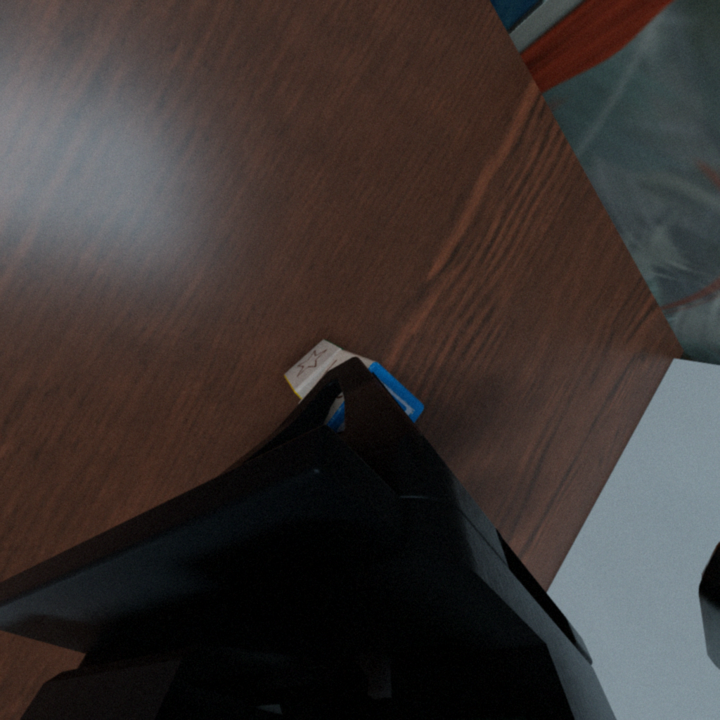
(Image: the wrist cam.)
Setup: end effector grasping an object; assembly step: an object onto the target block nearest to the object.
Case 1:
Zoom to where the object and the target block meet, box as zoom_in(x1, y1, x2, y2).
zoom_in(250, 280, 430, 460)
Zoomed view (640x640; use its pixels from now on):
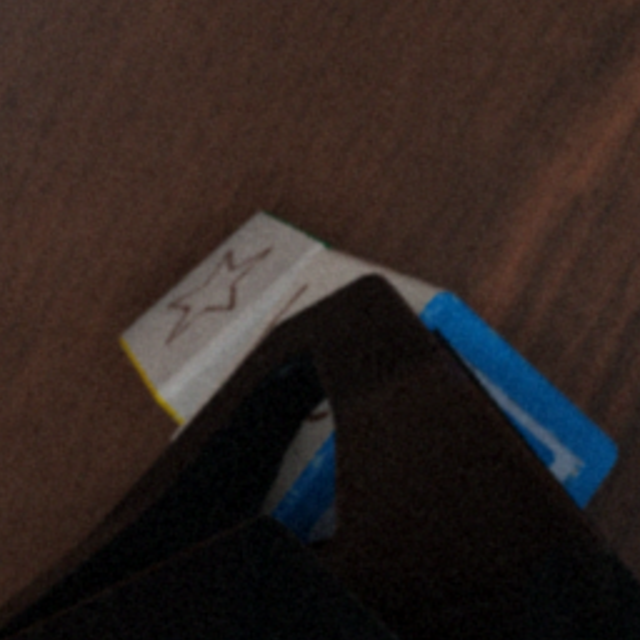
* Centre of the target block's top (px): (312, 394)
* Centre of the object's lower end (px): (331, 409)
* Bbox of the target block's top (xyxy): [153, 239, 452, 541]
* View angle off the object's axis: 29 degrees
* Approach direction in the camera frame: [-0.41, -0.22, 0.89]
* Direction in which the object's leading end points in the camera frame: [-0.45, -0.17, 0.88]
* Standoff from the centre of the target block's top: 11.5 mm
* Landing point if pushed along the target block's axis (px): (301, 381)
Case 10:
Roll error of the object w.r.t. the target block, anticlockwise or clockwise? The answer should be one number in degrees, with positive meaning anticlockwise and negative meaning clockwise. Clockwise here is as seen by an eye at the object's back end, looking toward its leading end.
9
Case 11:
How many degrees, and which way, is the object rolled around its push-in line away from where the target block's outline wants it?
9° counterclockwise.
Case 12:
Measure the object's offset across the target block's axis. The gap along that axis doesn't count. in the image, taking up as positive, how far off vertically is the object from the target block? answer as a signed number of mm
+2.1 mm
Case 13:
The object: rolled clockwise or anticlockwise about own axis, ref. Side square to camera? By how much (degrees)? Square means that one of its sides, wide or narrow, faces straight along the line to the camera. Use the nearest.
Clockwise, 2 degrees
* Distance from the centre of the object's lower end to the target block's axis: 2.6 mm
